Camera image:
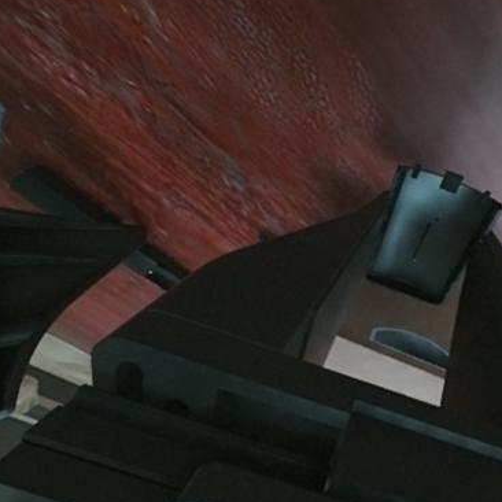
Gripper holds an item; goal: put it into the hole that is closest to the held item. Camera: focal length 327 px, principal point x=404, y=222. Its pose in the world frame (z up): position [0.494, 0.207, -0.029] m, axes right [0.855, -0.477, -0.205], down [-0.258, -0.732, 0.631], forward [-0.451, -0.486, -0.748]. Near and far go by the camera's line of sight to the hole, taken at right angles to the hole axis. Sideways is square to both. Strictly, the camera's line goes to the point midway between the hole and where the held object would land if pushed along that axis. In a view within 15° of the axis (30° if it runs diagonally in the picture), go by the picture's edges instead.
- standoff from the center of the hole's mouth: 25.1 mm
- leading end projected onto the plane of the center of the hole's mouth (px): x=386, y=316
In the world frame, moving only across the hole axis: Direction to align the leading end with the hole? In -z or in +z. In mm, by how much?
+z, 9.0 mm
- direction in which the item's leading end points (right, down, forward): [-0.28, 0.73, 0.63]
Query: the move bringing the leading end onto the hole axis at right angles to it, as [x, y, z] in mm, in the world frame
[11.3, -12.7, 9.0]
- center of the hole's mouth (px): x=415, y=345
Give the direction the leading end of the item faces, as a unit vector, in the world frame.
[-0.71, -0.70, 0.05]
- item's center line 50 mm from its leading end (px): x=444, y=199
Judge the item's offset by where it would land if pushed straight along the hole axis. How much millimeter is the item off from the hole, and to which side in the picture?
19.0 mm to the left
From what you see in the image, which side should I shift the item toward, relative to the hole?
The right
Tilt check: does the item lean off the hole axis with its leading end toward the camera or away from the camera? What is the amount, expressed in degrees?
toward, 2 deg
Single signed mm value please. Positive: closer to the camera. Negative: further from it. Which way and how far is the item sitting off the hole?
-3.2
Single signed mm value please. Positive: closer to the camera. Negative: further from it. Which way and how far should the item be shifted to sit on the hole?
3.2
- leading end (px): x=402, y=288
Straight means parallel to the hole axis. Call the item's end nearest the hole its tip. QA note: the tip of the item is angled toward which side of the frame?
Right
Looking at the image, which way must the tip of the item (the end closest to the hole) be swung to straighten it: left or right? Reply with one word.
left
